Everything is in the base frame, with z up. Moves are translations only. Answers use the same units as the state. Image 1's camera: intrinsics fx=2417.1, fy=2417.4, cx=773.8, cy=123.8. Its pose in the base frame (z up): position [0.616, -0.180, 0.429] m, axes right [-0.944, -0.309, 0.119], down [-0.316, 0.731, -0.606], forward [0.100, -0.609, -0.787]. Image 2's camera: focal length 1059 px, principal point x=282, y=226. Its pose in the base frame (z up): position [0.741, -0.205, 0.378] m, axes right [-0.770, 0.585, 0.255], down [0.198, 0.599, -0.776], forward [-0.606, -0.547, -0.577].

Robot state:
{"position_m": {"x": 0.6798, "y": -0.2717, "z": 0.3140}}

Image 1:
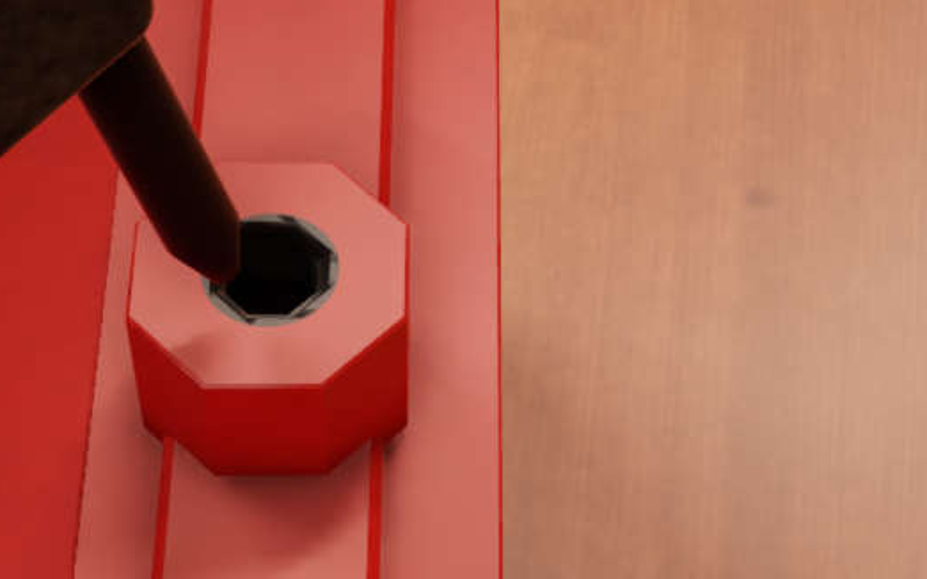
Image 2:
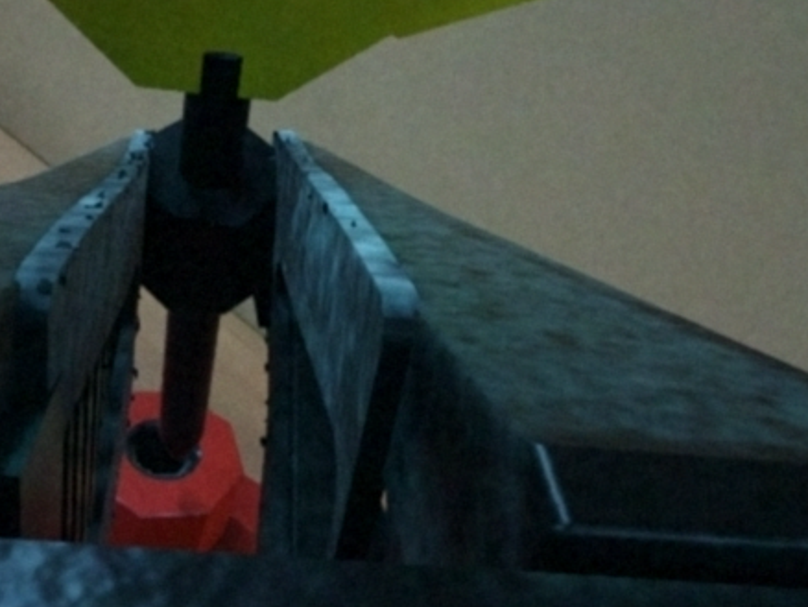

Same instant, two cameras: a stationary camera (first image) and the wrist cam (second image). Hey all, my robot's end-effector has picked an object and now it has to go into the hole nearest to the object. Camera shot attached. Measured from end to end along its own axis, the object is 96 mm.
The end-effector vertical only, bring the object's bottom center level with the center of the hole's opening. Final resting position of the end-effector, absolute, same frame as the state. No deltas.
{"x": 0.6798, "y": -0.2717, "z": 0.3089}
